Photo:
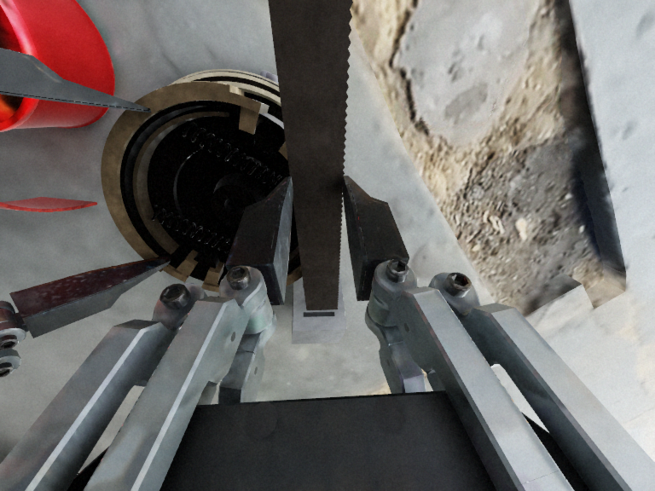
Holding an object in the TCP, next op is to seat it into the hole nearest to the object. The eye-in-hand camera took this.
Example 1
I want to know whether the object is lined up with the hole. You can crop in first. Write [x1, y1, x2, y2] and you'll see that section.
[260, 190, 400, 330]
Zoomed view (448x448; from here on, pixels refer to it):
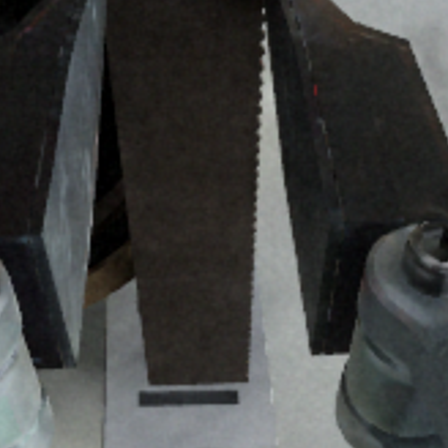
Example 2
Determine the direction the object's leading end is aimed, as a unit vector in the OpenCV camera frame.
[0.00, 0.73, 0.69]
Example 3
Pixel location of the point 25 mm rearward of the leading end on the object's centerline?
(196, 322)
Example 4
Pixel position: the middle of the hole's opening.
(188, 398)
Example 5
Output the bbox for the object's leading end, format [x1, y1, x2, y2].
[148, 377, 249, 386]
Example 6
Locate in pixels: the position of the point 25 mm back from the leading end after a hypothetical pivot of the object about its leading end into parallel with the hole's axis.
(212, 340)
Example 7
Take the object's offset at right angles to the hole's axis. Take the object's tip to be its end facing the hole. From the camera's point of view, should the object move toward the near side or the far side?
Toward the far side.
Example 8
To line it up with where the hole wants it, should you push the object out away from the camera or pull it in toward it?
Push out
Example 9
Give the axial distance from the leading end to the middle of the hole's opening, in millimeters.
18.7
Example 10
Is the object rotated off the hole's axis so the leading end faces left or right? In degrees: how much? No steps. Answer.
10 deg right
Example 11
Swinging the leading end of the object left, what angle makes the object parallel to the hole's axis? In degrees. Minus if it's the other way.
10
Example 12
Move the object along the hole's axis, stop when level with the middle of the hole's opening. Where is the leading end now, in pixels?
(190, 407)
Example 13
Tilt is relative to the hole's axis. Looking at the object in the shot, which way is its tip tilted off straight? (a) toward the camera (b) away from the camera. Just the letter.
a
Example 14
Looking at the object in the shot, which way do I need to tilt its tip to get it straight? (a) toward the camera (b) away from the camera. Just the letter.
b
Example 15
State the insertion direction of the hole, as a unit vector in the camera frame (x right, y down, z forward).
[-0.14, 0.59, 0.79]
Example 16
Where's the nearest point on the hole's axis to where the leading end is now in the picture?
(196, 371)
